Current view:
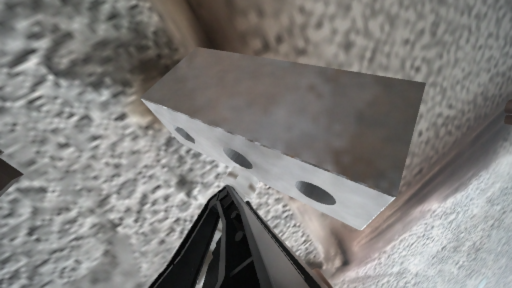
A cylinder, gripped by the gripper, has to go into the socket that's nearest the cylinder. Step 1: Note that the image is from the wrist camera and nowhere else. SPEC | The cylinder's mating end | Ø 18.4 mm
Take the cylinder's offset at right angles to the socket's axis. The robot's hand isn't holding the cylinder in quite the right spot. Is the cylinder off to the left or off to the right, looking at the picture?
It's off to the right.
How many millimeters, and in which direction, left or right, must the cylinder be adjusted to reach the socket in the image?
9 mm, left
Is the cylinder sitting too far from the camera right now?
No
